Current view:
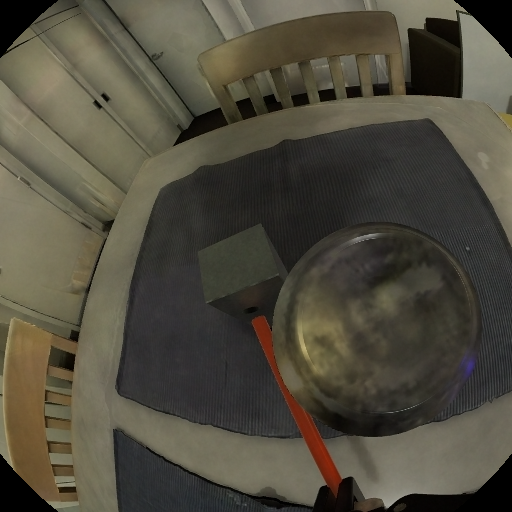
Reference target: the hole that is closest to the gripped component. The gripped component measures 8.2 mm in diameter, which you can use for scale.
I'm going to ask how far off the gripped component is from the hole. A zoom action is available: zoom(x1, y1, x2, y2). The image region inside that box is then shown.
zoom(200, 270, 300, 370)
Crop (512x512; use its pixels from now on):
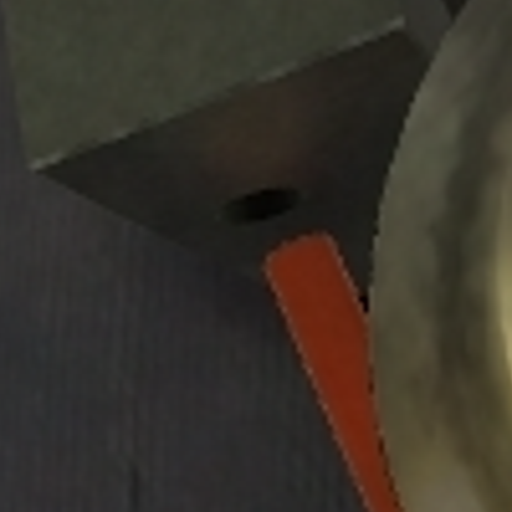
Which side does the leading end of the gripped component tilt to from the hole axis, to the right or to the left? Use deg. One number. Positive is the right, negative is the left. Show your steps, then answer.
Leading end at (297, 251)
10 mm back along its center line: (331, 329)
If it were straight, that would be at (320, 334)
The difference has a component of 11.4 px to the right
At about 9.2 px/mm, that's 11.4 / 9.2 = 1.2 mm
Its back end leans asin(1.2 / 10) = 7° that way, so its leading end points to the left
So: -7
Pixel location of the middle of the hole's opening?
(261, 205)
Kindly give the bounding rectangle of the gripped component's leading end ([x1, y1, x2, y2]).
[263, 233, 331, 269]
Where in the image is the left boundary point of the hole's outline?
(217, 217)
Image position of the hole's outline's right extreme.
(306, 193)
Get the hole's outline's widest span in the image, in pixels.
92 px
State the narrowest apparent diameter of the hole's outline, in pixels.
29 px
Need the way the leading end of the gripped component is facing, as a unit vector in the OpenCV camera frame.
[-0.37, -0.74, 0.57]
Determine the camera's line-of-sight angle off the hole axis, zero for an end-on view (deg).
71°
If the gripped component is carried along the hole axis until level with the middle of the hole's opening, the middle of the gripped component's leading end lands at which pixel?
(283, 200)
